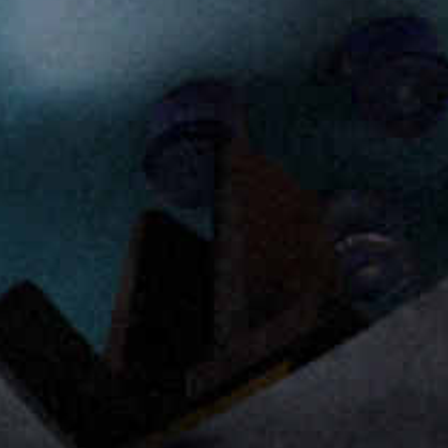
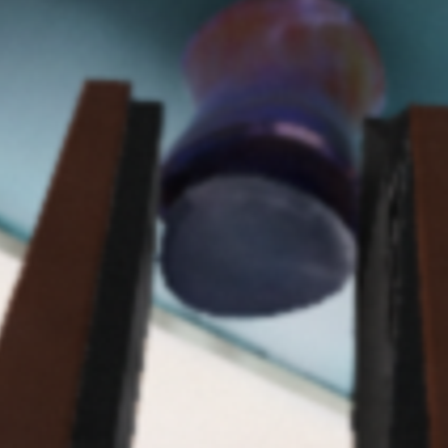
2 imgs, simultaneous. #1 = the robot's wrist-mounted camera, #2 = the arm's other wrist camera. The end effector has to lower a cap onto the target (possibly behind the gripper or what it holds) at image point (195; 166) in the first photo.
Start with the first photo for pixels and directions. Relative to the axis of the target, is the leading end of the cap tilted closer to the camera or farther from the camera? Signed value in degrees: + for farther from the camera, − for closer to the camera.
-6
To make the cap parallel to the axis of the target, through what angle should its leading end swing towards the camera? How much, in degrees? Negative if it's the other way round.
-6
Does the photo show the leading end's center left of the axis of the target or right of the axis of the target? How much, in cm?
right, 0.01 cm
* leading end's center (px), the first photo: (195, 175)
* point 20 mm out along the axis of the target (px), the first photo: (190, 218)
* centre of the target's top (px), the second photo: (263, 208)
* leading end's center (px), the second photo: (253, 245)
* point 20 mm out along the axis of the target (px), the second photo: (233, 380)
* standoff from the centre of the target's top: 0.47 cm
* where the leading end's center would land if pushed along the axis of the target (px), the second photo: (259, 208)
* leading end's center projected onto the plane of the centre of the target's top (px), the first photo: (196, 164)
